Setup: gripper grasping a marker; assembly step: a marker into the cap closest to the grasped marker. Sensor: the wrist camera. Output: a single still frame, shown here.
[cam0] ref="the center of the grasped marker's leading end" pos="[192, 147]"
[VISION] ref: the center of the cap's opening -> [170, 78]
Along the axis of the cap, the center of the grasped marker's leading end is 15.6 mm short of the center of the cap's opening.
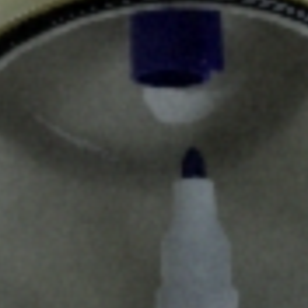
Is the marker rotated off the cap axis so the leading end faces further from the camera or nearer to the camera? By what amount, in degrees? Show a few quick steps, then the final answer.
If it were straight, the marker would be seen about 79° from end-on
It's seen about 70° from end-on
Its tail end leans 79 - 70 = 9° nearer to the camera, so its leading end points further from the camera
Answer: 9° further

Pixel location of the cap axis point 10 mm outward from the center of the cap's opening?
[171, 126]

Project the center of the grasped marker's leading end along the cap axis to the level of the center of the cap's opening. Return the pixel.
[189, 70]
